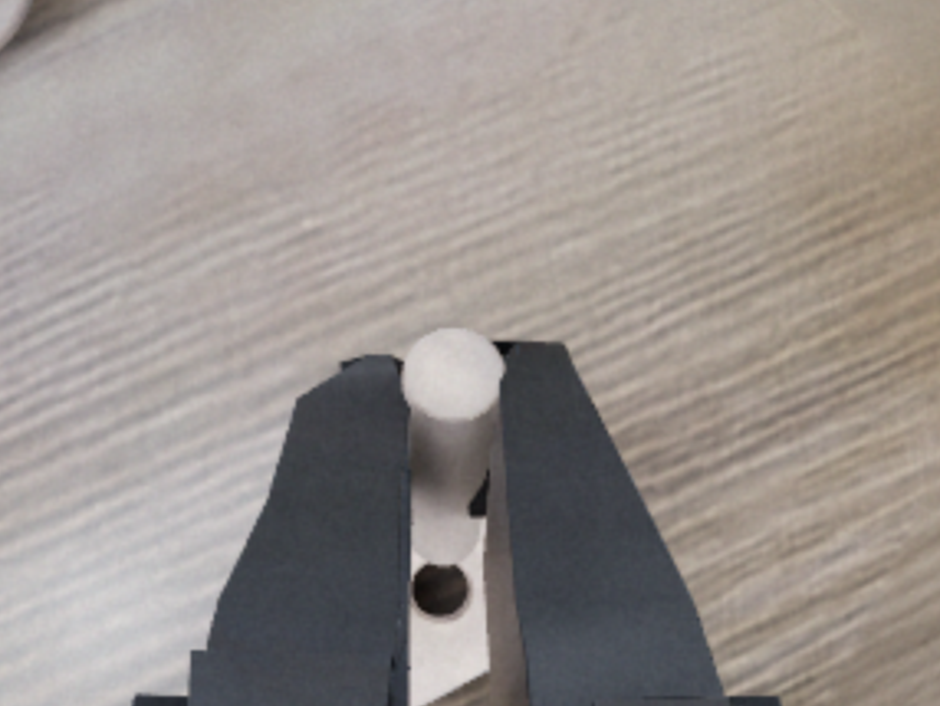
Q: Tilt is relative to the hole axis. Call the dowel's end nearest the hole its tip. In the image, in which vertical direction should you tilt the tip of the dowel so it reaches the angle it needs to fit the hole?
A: Up

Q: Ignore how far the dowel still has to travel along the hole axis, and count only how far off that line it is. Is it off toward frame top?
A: Yes

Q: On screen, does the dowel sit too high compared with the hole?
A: Yes
